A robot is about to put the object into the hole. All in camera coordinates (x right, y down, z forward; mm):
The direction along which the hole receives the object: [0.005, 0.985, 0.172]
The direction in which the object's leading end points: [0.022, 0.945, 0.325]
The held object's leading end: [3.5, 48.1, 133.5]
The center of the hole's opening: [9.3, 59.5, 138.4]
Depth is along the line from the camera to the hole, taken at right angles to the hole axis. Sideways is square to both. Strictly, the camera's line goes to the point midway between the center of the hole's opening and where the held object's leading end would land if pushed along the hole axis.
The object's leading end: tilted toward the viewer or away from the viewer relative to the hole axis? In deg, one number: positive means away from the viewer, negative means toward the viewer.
+9

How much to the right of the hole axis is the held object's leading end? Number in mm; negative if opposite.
-5.6

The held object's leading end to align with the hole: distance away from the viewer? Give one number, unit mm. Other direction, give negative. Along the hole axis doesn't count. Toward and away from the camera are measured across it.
+3.2
